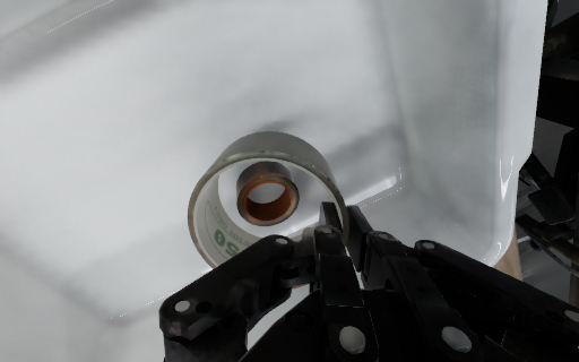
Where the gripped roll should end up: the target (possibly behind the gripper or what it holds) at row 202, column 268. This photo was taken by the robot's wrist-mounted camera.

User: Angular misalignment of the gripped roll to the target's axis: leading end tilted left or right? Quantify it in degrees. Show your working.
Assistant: Leading end at (273, 192)
30 mm back along its center line: (270, 213)
If it were straight, that would be at (280, 219)
The difference has a component of 8.3 px left
At about 1.67 px/mm, that's 8.3 / 1.67 = 5.0 mm
Its back end leans asin(5.0 / 30) = 10° that way, so its leading end points right
=> 10 degrees right
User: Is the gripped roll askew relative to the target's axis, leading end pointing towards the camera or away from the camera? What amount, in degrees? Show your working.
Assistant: Leading end at (273, 192)
30 mm back along its center line: (270, 213)
If it were straight, that would be at (280, 219)
The difference has a component of 7.3 px towards the camera
At about 1.32 px/mm, that's 7.3 / 1.32 = 5.5 mm
Its back end leans asin(5.5 / 30) = 11° that way, so its leading end points away from the camera
=> 11 degrees away
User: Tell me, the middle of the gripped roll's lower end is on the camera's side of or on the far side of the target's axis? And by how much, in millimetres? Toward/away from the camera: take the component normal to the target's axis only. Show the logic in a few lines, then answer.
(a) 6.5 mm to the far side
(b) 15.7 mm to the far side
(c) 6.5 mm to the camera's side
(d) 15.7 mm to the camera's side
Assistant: Leading end at (273, 192), target at (268, 202)
Gap along the axis ≈ 12.6 mm
Pushed straight on, it lands at (271, 183)
Its miss has a component of 17.6 px towards the camera
Scale that way ≈ 1.12 px/mm
Offset = 17.6 / 1.12 = 15.7 mm
=> d
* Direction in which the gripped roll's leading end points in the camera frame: [0.00, -0.37, 0.93]
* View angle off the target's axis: 35 degrees
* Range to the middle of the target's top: 21.4 cm
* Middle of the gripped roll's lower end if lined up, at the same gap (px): (270, 212)
